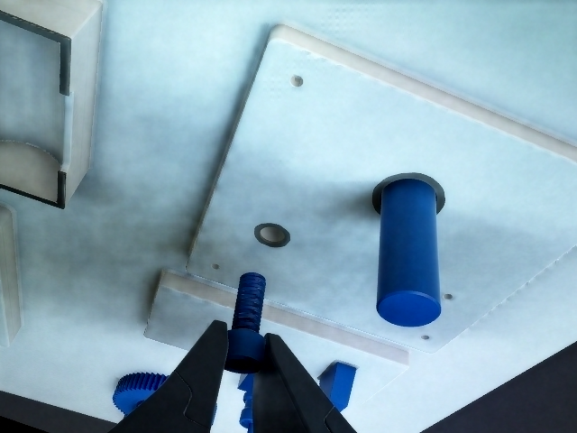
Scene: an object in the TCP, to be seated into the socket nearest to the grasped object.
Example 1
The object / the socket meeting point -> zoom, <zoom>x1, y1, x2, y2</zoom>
<zoom>180, 140, 400, 360</zoom>
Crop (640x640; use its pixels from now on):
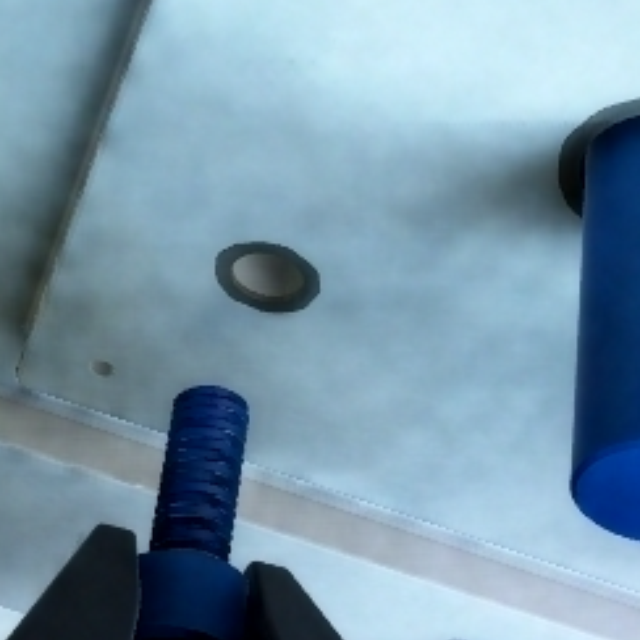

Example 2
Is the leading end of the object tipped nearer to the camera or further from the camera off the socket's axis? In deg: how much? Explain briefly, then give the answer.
Leading end at (212, 406)
20 mm back along its center line: (185, 577)
If it were straight, that would be at (171, 570)
The difference has a component of 4.3 px further from the camera
At about 4.95 px/mm, that's 4.3 / 4.95 = 0.9 mm
Its tail end leans asin(0.9 / 20) = 3° that way, so its leading end points nearer to the camera
=> 3 deg nearer

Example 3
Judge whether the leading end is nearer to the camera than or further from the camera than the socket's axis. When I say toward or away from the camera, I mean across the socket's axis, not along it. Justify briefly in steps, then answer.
Leading end at (212, 406), socket at (267, 278)
Gap along the axis ≈ 22.6 mm
Pushed straight in, it lands at (250, 251)
Its miss has a component of 21.8 px nearer to the camera
Scale that way ≈ 5.44 px/mm
Offset = 21.8 / 5.44 = 4.0 mm
=> Nearer

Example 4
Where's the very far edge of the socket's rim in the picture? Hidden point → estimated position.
(261, 300)

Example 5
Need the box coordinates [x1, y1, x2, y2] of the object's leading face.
[174, 385, 250, 427]

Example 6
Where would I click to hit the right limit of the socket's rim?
(303, 286)

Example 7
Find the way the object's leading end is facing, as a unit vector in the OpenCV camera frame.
[0.09, -0.77, 0.63]

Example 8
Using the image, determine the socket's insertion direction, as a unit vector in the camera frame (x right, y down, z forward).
[0.15, -0.73, 0.67]
